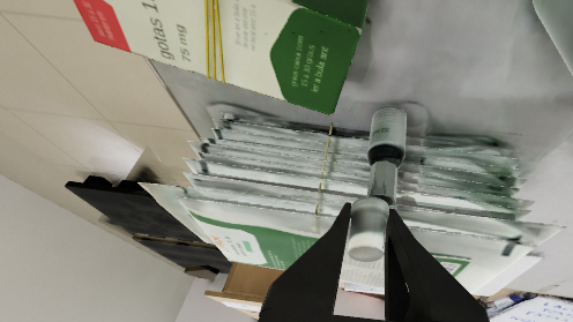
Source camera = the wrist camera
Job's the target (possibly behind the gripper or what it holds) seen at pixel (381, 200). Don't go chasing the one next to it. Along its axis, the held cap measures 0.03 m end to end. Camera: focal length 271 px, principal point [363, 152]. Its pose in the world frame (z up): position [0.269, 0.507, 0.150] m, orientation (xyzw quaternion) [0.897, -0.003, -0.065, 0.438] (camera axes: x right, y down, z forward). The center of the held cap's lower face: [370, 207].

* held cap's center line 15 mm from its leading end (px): [368, 229]
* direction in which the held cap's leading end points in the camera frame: [0.09, -0.66, 0.74]
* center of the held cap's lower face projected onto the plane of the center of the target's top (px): [370, 199]
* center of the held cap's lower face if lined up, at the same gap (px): [380, 208]
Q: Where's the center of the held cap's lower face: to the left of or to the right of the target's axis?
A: left
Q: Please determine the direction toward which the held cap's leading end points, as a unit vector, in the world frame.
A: [-0.03, -0.18, -0.98]
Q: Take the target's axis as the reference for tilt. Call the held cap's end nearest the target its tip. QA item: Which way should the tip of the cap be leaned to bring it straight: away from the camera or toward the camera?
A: The tip should be leaned 10.3° toward the camera.
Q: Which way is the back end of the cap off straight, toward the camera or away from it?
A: Toward the camera, by 10.3°.
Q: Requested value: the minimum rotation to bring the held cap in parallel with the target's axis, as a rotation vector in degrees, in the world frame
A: [10, -2, 0]
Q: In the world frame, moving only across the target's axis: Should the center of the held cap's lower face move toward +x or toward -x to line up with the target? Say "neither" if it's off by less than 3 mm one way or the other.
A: +x
